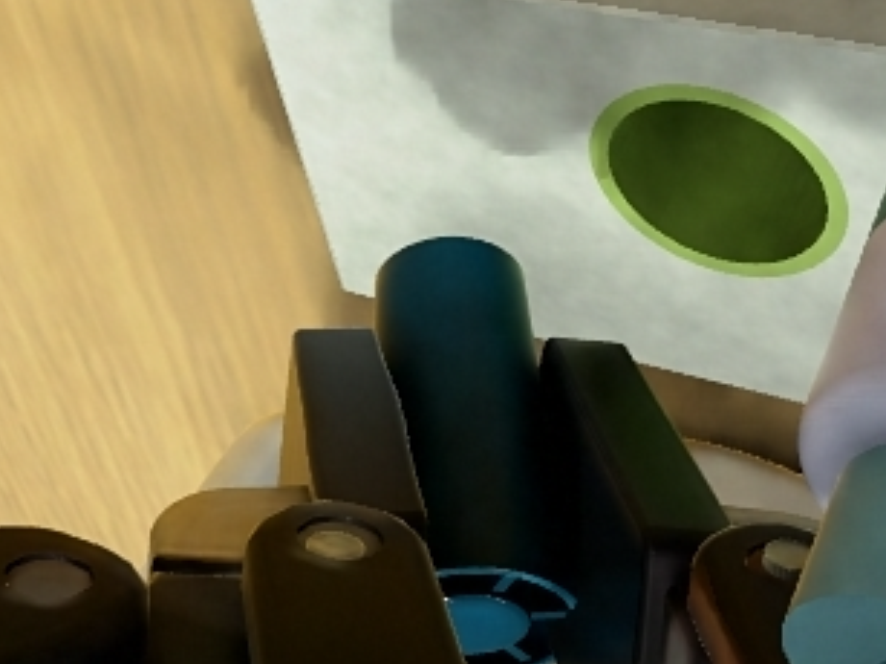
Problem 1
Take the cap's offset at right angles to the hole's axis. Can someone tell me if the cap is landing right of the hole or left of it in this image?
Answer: It's landing left of it.
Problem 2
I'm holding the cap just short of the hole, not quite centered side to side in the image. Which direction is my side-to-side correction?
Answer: Rightward.
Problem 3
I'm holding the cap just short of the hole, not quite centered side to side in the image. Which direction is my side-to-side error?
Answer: Leftward.
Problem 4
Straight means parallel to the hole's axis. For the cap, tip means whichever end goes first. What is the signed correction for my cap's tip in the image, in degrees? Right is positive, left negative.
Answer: 26°
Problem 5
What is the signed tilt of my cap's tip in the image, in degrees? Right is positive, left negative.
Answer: -26°
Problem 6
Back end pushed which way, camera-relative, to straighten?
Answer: Away from the camera.
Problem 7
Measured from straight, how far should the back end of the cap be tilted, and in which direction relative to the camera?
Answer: 8°, away from the camera
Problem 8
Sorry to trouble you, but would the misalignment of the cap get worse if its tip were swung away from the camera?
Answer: Yes
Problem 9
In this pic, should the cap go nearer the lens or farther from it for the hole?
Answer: Nearer
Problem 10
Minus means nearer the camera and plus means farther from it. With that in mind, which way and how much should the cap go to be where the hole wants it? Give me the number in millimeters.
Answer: -9.6 mm
